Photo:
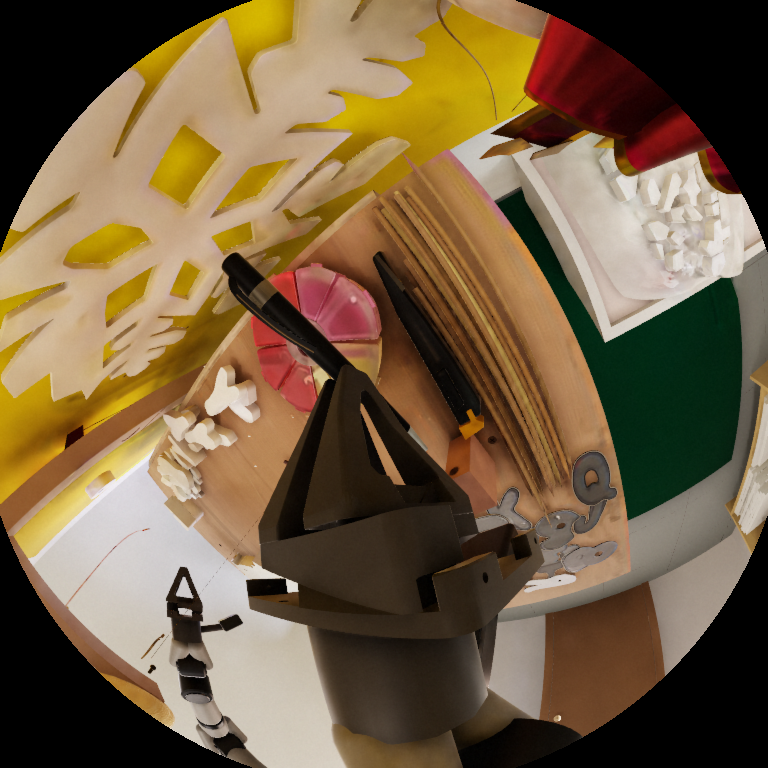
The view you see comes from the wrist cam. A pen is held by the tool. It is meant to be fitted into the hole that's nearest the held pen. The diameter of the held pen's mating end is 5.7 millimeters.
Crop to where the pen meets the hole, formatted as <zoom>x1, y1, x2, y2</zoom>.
<zoom>390, 420, 490, 520</zoom>
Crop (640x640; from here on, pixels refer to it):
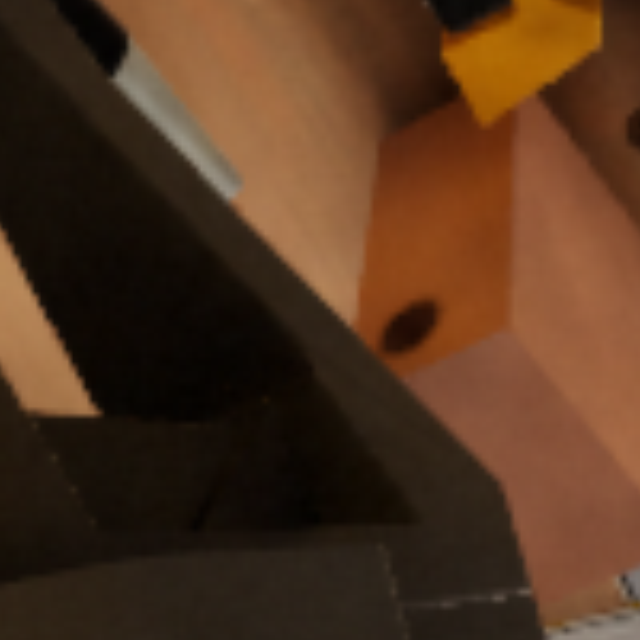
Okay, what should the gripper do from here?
Swing the pen's tail end 5 deg to the right and 11 deg further from the camera, pivoting on its leading end. Move the pen 4.2 mm to the right and 2.6 mm further from the camera. Then push it straight in.
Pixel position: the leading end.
(235, 194)
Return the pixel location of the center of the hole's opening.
(409, 327)
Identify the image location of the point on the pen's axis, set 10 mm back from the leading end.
(167, 132)
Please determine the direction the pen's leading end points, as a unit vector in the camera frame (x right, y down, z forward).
[0.67, 0.66, 0.33]
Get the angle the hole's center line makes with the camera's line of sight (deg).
59
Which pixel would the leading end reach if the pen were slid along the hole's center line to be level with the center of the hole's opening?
(385, 366)
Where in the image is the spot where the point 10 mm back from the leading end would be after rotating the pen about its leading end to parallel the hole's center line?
(169, 118)
